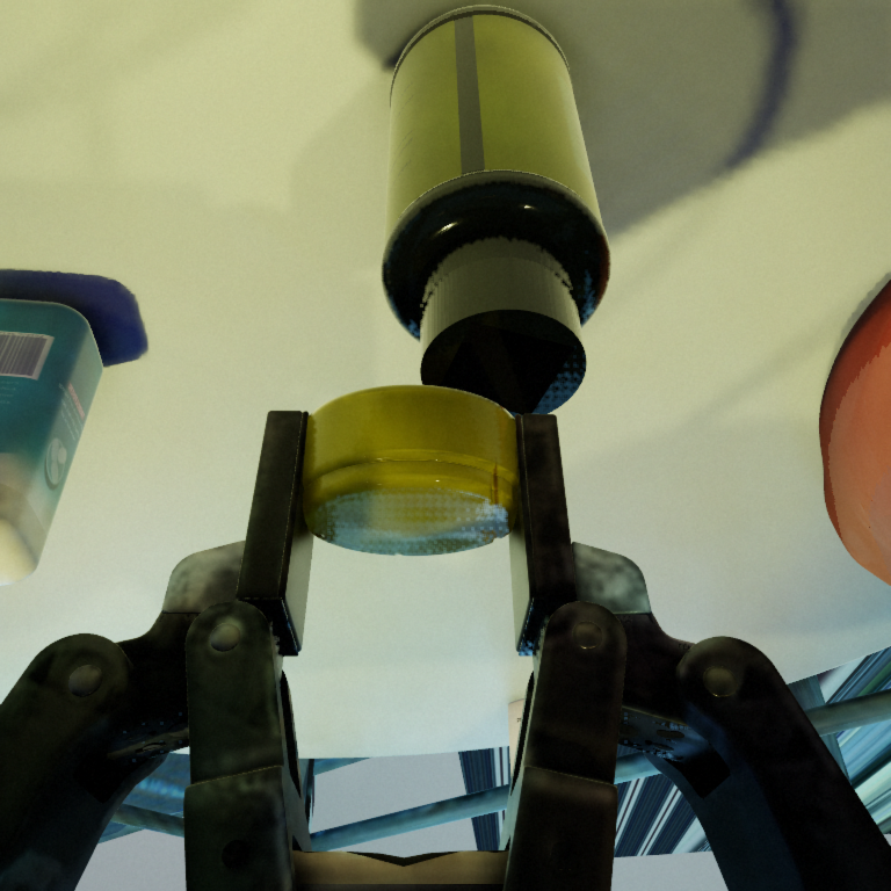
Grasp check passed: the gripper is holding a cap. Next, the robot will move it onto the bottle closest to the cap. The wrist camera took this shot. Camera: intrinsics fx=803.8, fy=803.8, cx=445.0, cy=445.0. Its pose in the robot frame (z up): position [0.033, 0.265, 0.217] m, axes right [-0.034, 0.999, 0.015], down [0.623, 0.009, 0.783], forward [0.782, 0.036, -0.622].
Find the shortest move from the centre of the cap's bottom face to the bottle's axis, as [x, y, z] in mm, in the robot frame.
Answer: [-1.9, 17.7, 0.0]

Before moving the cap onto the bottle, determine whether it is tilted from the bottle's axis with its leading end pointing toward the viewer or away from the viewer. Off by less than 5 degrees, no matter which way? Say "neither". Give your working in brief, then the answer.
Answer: If it were straight, the cap would be seen about 51° from end-on
It's seen about 64° from end-on
Its rear end leans 64 - 51 = 13° away from the viewer, so its leading end points toward the viewer
So: toward

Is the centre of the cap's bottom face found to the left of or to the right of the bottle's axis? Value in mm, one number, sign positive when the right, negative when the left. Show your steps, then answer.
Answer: Leading end at (411, 437), bottle at (502, 371)
Gap along the axis ≈ 15.3 mm
Pushed straight on, it lands at (412, 376)
Its miss has a component of 90.5 px to the left
Scale that way ≈ 5.09 px/mm
Offset = 90.5 / 5.09 = 17.8 mm
So: -17.8

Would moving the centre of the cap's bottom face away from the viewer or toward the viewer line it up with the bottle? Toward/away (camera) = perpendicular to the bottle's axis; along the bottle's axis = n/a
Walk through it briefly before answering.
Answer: Leading end at (411, 437), bottle at (502, 371)
Gap along the axis ≈ 15.3 mm
Pushed straight on, it lands at (412, 376)
Its miss has a component of 2.2 px away from the viewer
Scale that way ≈ 3.52 px/mm
Offset = 2.2 / 3.52 = 0.6 mm
So: toward

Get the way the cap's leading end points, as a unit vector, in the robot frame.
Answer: [-0.23, -0.01, -0.97]

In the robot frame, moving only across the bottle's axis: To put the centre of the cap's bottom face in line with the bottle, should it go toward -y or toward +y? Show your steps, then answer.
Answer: Move to the right ≈ 17.8 mm, along [-0.07, 1.00, 0.00]
Move away from the viewer ≈ -0.6 mm, along [1.00, 0.07, 0.00]
y: 17.8 × 1.0 + -0.6 × 0.07 = 17.8 mm
So: +y
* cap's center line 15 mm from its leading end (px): (411, 513)
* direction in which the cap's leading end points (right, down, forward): [-0.01, -0.91, 0.42]
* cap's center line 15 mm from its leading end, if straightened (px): (410, 504)
